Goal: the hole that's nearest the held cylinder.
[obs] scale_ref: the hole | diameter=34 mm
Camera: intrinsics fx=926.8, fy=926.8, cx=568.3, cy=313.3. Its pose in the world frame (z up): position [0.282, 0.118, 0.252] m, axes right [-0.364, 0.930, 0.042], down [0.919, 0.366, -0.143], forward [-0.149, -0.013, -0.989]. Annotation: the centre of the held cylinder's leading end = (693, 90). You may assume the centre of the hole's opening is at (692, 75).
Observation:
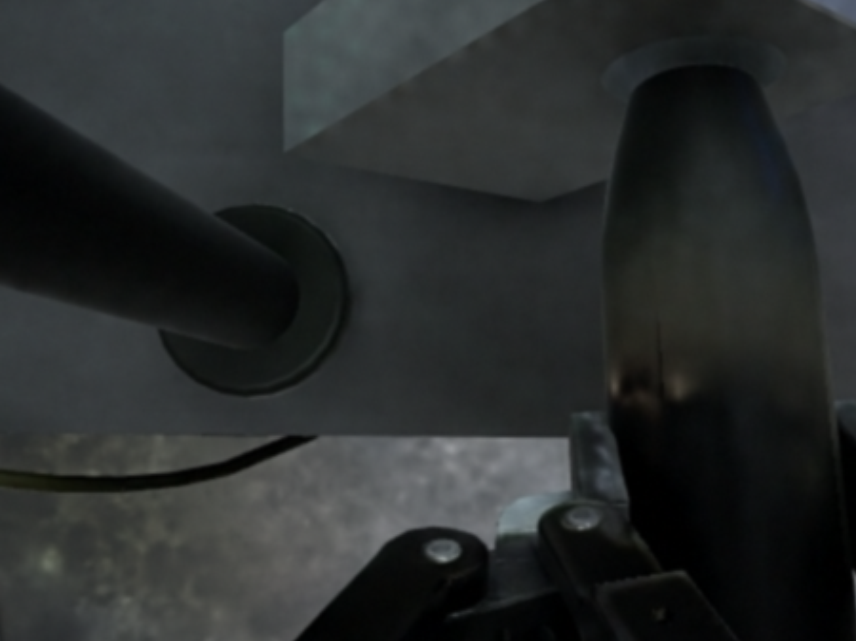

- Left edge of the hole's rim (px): (602, 84)
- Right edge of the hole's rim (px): (786, 65)
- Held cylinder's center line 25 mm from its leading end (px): (703, 216)
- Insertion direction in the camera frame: [-0.05, -0.99, 0.14]
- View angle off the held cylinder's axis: 64.1°
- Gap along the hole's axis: 2 mm
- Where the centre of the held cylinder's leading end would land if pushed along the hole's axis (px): (692, 79)
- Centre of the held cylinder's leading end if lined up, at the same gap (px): (693, 86)

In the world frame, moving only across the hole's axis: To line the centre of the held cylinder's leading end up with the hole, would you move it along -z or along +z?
+z

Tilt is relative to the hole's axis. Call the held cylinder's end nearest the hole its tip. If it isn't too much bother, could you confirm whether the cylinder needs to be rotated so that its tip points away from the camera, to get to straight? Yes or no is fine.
No

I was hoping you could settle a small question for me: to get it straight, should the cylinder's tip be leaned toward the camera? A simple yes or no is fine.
Yes

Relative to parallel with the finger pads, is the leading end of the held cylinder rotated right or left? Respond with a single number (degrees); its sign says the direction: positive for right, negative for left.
+0.3

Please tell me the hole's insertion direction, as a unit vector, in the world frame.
[-0.91, -0.41, 0.00]

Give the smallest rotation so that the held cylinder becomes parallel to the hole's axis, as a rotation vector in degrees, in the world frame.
[-2, 4, 0]

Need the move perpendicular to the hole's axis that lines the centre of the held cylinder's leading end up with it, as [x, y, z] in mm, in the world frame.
[0.1, -0.3, 2.0]

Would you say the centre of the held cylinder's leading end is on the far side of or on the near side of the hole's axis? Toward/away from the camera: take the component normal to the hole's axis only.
Far side

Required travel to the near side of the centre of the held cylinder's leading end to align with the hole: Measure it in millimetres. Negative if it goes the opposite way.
+2
